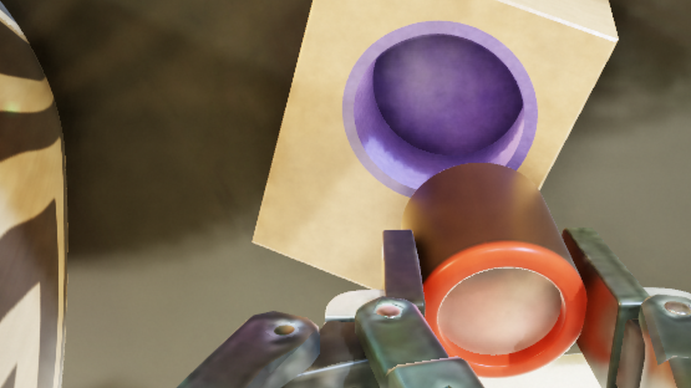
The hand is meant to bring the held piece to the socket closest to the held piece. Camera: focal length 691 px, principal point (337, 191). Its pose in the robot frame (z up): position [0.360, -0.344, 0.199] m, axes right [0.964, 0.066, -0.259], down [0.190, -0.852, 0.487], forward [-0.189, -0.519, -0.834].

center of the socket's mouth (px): (436, 118)
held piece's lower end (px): (473, 226)
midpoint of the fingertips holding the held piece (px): (481, 263)
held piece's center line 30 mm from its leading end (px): (491, 299)
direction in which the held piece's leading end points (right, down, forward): [0.03, -0.51, 0.86]
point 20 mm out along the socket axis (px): (424, 152)
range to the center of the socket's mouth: 17.8 cm
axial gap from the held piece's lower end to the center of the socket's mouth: 5.0 mm
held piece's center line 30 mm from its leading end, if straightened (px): (461, 296)
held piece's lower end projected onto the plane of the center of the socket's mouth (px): (475, 216)

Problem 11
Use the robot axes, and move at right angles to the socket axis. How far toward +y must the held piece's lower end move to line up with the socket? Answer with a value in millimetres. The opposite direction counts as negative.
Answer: 26.6

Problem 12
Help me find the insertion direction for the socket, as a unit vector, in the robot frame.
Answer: [0.00, 0.00, -1.00]

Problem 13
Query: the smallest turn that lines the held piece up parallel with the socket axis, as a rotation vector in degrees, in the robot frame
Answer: [0, -13, 0]

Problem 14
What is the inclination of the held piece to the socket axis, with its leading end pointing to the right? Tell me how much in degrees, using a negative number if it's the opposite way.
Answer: -13

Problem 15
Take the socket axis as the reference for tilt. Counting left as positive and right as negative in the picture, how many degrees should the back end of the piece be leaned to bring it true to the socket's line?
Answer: 13°

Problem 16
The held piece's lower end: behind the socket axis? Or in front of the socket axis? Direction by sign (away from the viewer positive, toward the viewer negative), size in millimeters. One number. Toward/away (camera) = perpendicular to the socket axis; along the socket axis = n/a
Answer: 25.7

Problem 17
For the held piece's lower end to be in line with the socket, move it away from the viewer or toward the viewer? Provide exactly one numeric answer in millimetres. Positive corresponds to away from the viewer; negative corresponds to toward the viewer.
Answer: -25.7
